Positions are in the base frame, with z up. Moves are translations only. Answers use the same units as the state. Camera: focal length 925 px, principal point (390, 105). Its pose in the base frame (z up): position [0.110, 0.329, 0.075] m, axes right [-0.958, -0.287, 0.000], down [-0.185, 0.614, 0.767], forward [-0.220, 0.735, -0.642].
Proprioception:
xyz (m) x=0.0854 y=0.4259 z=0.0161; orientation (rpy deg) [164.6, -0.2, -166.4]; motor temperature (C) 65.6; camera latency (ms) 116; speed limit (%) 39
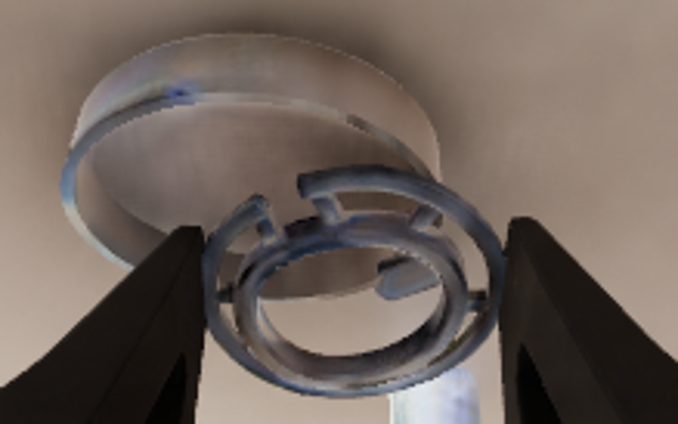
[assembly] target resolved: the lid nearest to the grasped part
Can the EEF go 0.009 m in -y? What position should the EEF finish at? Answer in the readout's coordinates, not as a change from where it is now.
x=0.0854 y=0.4169 z=0.0161
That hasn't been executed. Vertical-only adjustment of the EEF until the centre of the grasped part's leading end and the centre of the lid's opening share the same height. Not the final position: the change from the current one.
x=0.0000 y=0.0000 z=-0.0072
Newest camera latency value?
116 ms
